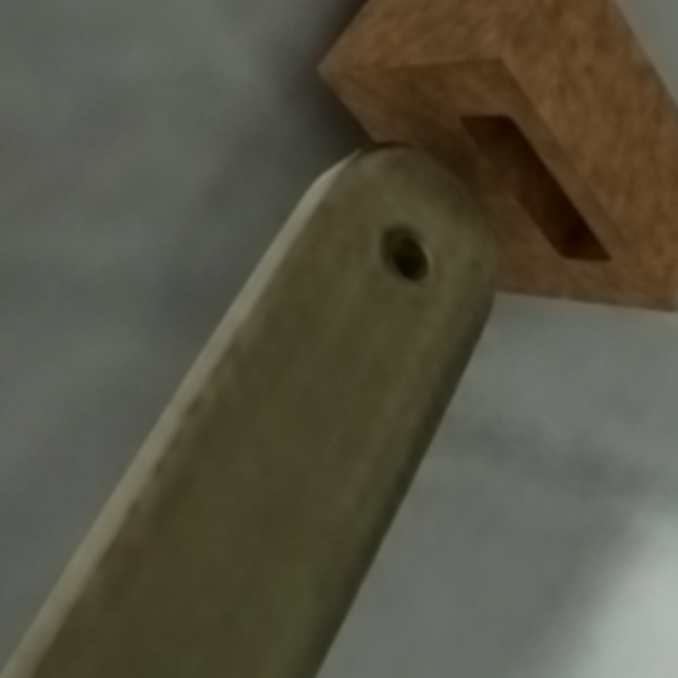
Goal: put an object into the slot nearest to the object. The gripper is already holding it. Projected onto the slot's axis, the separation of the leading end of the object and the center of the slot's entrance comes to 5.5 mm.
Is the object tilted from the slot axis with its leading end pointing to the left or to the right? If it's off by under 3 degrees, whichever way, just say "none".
Left
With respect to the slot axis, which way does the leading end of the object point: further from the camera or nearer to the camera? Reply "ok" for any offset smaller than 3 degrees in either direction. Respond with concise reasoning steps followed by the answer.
If it were straight, the object would be seen about 63° from end-on
It's seen about 44° from end-on
Its tail end leans 63 - 44 = 19° nearer to the camera, so its leading end points further from the camera
=> Further
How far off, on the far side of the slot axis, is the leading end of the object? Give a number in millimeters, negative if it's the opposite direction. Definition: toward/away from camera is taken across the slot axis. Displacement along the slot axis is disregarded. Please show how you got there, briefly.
Leading end at (438, 185), slot at (537, 191)
Gap along the axis ≈ 5.5 mm
Pushed straight in, it lands at (457, 156)
Its miss has a component of 13.8 px further from the camera
Scale that way ≈ 3.43 px/mm
Offset = 13.8 / 3.43 = 4.0 mm
=> 4.0
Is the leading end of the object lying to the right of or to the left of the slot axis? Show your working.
Leading end at (438, 185), slot at (537, 191)
Gap along the axis ≈ 5.5 mm
Pushed straight in, it lands at (457, 156)
Its miss has a component of 86.0 px to the left
Scale that way ≈ 7.12 px/mm
Offset = 86.0 / 7.12 = 12.1 mm
=> Left
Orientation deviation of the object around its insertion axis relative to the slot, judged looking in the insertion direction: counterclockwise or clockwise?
counterclockwise
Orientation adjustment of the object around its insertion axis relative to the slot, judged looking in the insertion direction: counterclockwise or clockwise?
clockwise
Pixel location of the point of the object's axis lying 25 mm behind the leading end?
(370, 305)
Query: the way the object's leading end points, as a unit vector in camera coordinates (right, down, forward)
[0.34, -0.65, 0.68]
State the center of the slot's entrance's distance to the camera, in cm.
16.5 cm
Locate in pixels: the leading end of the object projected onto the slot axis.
(518, 221)
